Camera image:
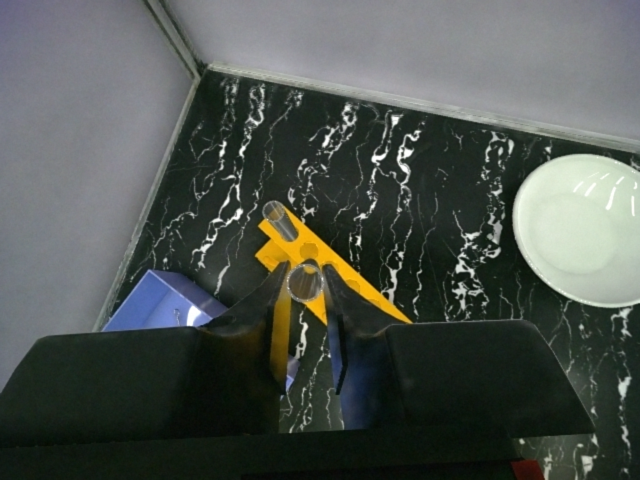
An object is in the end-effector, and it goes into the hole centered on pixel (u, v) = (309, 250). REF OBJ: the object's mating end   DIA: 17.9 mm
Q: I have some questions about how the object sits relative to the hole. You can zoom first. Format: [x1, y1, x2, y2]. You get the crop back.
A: [260, 220, 360, 320]
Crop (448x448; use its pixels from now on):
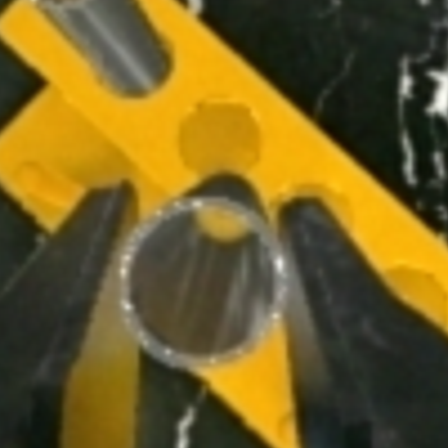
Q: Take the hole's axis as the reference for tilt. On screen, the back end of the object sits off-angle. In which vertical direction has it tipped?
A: Down
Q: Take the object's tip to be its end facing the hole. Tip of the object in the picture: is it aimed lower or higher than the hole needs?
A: higher
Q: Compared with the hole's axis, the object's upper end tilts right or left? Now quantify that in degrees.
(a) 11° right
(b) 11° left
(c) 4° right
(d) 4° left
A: c
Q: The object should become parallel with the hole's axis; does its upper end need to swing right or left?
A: left
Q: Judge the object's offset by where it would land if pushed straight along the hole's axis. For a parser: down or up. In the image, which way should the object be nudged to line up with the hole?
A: up
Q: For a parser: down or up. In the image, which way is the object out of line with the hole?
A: down
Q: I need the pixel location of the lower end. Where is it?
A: [226, 206]
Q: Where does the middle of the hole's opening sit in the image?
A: [220, 138]
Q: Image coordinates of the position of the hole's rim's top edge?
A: [220, 96]
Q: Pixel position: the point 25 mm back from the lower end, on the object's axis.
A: [225, 211]
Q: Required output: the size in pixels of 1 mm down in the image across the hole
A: 3.8
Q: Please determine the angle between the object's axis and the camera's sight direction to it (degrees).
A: 3
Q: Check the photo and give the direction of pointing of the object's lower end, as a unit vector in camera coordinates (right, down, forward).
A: [-0.02, 0.05, 1.00]
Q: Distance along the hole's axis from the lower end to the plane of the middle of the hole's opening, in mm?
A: Hard to tell from nearly end-on: roughly 0 to 14 mm. A side view would help.
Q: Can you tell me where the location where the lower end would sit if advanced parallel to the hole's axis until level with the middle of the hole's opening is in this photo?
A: [227, 207]
